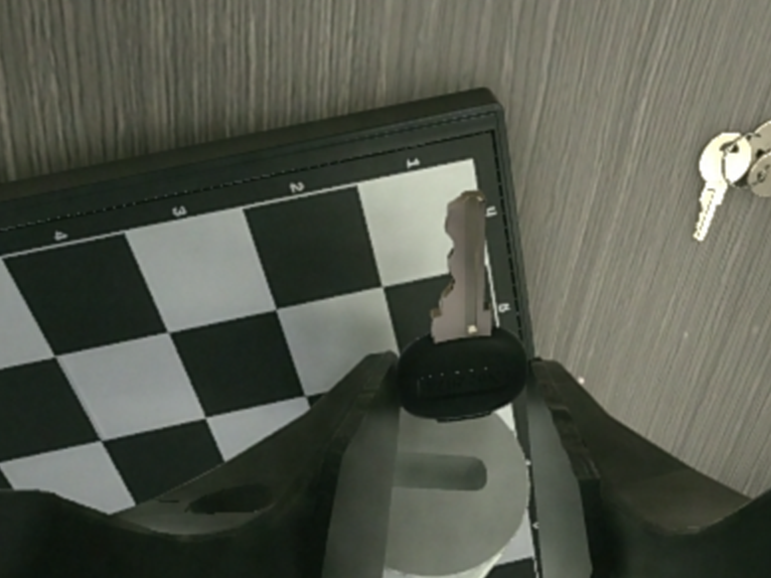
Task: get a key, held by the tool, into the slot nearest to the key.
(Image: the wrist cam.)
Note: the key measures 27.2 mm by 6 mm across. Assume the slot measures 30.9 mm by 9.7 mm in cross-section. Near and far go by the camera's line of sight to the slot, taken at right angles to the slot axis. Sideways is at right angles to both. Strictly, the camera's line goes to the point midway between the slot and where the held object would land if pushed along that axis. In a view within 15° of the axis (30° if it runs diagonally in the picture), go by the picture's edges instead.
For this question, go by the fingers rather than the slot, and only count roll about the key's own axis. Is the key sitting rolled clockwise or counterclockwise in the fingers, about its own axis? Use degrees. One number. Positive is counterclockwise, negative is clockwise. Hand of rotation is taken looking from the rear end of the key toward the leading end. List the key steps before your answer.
Across its leading end, its midline runs from (423, 415) to (499, 405)
Square in the fingers, that would run from (423, 410) to (500, 410)
So it's rolled about 9° counterclockwise
=> 9
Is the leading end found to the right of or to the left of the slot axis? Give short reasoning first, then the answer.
Leading end at (461, 410), slot at (427, 470)
Gap along the axis ≈ 30.4 mm
Pushed straight in, it lands at (434, 470)
Its miss has a component of 6.2 px right
Scale that way ≈ 3.99 px/mm
Offset = 6.2 / 3.99 = 1.6 mm
=> Right
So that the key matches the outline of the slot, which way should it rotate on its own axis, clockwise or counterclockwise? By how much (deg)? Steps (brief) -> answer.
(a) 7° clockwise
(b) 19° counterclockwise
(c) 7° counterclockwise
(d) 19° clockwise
Across its leading end, its midline runs from (423, 415) to (499, 405)
Matched to the slot, that would run from (423, 411) to (499, 409)
So it's rolled about 7° counterclockwise
=> a
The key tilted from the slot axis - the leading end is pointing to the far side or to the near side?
Far side
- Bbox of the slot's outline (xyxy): [365, 450, 487, 491]
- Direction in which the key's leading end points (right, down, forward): [0.00, 0.59, 0.81]
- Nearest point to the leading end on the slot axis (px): (453, 410)
